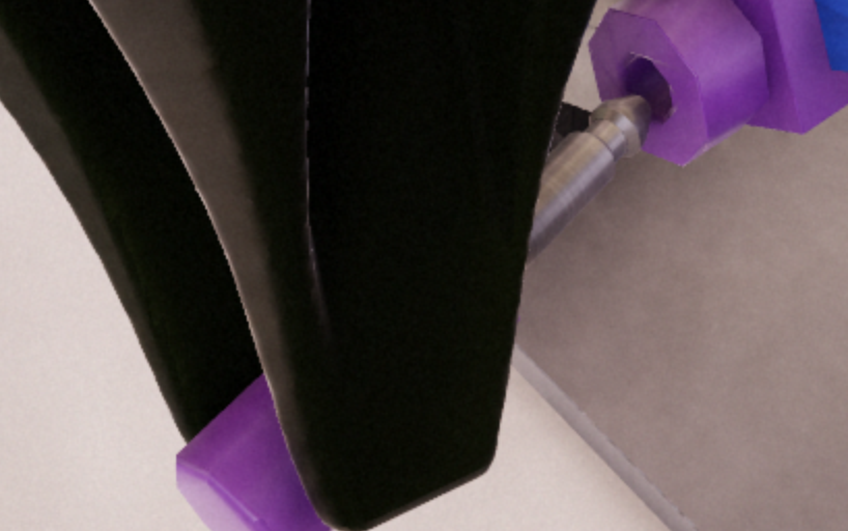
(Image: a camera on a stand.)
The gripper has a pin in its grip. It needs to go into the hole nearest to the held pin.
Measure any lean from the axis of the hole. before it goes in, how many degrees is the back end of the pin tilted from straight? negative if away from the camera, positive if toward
+9°

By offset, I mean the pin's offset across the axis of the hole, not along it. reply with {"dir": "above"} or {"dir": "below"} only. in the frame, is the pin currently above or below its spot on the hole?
{"dir": "below"}

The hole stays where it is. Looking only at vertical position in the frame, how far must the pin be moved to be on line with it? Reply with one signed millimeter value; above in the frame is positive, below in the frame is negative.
+1.7 mm

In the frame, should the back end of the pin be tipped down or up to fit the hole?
up

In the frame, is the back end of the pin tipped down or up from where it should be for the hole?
down
